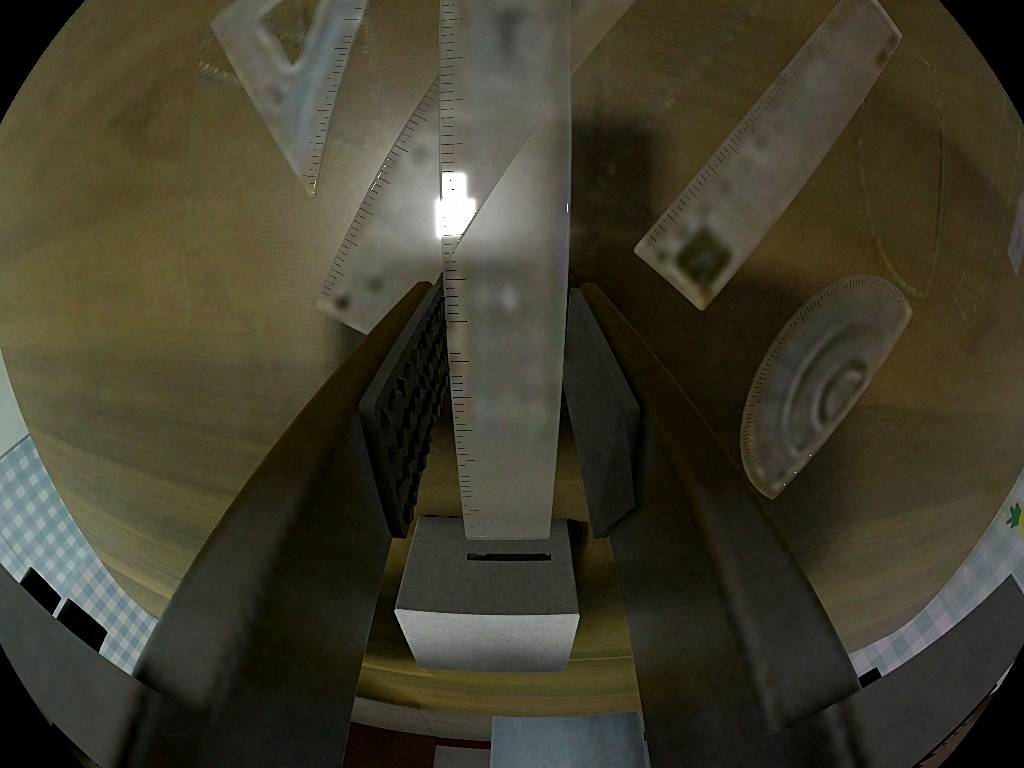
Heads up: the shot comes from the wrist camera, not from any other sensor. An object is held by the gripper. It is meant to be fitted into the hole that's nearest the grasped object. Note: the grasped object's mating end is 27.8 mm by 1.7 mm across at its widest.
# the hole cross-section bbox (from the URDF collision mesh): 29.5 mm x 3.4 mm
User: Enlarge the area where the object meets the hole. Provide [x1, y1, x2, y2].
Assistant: [290, 180, 730, 620]
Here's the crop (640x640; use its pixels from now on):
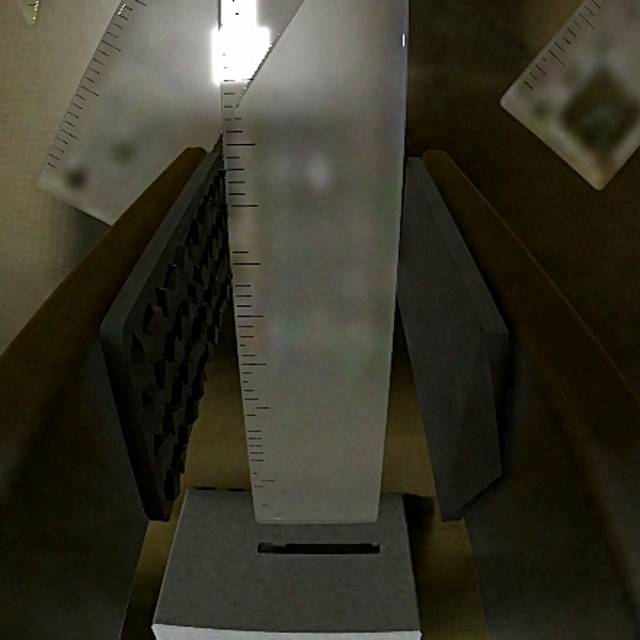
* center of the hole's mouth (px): [318, 548]
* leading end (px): [315, 523]
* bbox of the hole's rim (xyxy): [257, 542, 380, 553]
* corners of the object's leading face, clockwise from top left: [258, 518], [373, 520], [373, 525], [257, 524]
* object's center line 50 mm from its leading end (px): [314, 338]
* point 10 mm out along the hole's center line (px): [318, 521]
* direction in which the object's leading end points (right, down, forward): [0.00, 0.89, 0.46]
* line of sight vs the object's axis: 40°
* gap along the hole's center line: 9.8 mm
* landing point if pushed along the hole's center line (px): [316, 549]
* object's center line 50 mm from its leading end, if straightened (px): [313, 333]
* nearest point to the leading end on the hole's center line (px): [318, 522]
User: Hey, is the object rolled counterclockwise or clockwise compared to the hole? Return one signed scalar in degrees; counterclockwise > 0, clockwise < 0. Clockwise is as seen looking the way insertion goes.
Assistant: 0
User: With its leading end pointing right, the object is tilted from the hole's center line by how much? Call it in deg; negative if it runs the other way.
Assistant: 0
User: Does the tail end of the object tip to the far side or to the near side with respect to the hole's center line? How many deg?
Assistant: near side, 2°
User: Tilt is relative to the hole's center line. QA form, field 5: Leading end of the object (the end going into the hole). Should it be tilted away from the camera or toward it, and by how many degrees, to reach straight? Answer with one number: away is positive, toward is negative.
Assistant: -2°
